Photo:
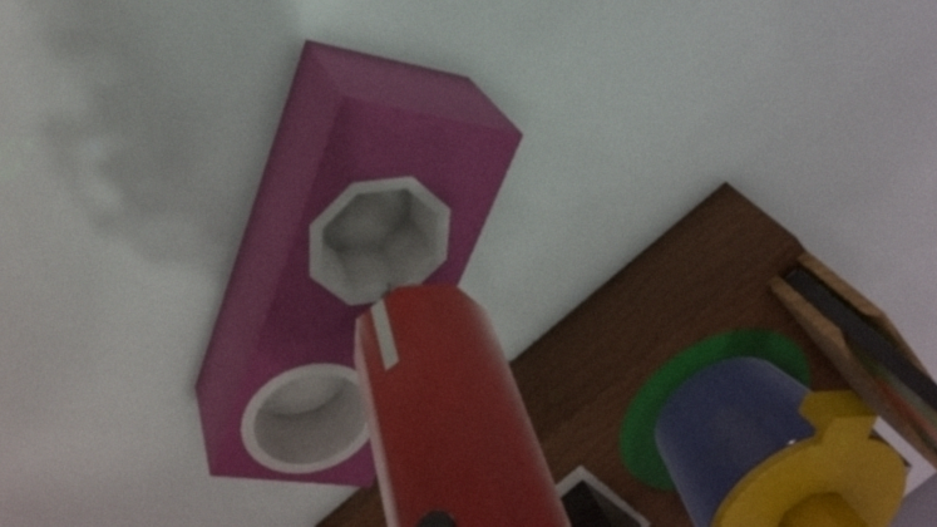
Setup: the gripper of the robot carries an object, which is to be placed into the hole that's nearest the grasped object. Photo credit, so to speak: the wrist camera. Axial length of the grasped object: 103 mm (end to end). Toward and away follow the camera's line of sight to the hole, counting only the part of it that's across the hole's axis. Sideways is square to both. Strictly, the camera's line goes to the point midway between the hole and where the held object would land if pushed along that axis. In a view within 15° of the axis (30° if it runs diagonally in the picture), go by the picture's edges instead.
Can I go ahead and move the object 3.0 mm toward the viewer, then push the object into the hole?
Not yet. Tilt the object's back end 8° to the right and 2° toward the viewer, pivoting on its leading end. Then make that move, and slide it straight in.
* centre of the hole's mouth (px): (380,242)
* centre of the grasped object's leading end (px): (408,296)
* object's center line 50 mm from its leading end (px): (451,441)
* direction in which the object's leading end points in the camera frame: [-0.10, -0.55, 0.83]
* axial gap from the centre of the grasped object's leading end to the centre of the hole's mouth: 23.6 mm
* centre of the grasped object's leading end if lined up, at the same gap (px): (404,288)
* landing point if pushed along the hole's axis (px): (384,249)
